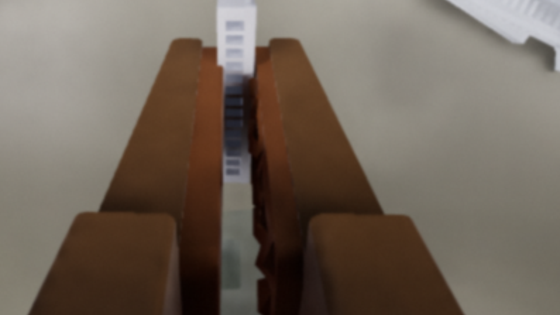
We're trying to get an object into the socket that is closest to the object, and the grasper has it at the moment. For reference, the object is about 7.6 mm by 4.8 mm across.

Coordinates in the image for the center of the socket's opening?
x=215, y=263

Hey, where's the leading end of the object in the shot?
x=234, y=165

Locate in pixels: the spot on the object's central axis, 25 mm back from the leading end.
x=236, y=35

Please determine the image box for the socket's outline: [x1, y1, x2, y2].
[185, 238, 240, 291]

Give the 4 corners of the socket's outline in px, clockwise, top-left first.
x=193, y=241, x=240, y=238, x=240, y=288, x=185, y=291

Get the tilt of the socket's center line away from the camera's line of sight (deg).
48.7°

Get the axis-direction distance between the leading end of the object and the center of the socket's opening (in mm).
17.4 mm

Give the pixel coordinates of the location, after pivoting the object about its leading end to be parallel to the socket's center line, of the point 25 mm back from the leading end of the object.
x=215, y=16

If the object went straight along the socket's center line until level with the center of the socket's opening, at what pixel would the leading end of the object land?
x=245, y=252

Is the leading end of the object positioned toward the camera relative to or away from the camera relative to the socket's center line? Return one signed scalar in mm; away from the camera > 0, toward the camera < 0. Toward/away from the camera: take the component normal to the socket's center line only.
+1.4

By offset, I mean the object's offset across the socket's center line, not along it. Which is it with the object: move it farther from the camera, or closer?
Move it closer to the camera, 1.4 mm.

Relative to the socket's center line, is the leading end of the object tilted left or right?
left

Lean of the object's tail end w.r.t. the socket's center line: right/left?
right

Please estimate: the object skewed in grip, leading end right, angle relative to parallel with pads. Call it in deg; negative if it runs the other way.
0.0

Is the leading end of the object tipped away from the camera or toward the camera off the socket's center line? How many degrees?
away, 17.5°

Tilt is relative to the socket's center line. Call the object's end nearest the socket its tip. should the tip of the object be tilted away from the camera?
no
